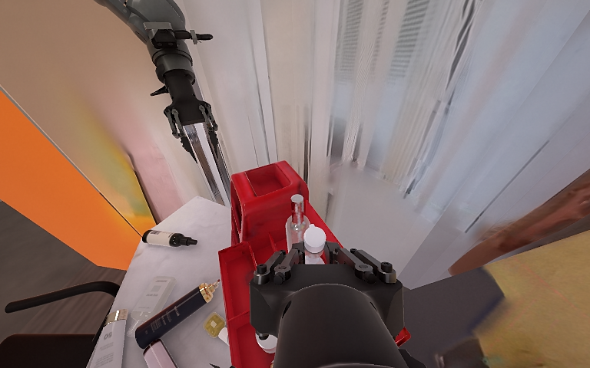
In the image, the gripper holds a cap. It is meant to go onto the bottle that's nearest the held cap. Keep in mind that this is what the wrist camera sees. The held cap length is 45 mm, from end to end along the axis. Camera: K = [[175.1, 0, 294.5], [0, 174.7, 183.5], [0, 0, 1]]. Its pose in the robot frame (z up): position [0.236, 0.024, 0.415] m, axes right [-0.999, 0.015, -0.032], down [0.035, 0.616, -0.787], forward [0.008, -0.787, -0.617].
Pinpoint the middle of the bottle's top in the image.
[312, 257]
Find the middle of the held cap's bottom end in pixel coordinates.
[313, 248]
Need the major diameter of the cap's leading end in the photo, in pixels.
20
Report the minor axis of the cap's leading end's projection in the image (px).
19
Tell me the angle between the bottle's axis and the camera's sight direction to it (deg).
29
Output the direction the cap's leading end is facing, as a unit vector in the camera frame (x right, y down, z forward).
[0.06, 0.59, 0.80]
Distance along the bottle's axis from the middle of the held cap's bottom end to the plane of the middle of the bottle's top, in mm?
Can't tell exactly at this size: roughly 10 to 38 mm. A closer look would settle it.
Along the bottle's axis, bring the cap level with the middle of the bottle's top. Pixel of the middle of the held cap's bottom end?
[313, 258]
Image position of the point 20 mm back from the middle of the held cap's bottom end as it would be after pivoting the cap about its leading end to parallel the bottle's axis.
[314, 239]
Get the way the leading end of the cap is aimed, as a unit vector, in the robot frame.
[-0.03, -0.26, -0.96]
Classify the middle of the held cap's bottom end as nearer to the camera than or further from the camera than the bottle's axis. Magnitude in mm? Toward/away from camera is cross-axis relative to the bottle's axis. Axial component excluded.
2.3 mm nearer
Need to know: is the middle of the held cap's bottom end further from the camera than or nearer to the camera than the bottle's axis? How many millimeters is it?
2.3 mm nearer
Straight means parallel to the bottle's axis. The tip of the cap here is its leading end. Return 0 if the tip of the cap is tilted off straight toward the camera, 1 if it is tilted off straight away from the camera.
1
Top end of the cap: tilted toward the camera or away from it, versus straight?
Toward
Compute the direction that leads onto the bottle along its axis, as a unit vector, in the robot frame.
[0.00, 0.00, -1.00]
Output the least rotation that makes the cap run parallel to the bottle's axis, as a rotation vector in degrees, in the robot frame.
[15, -2, 0]
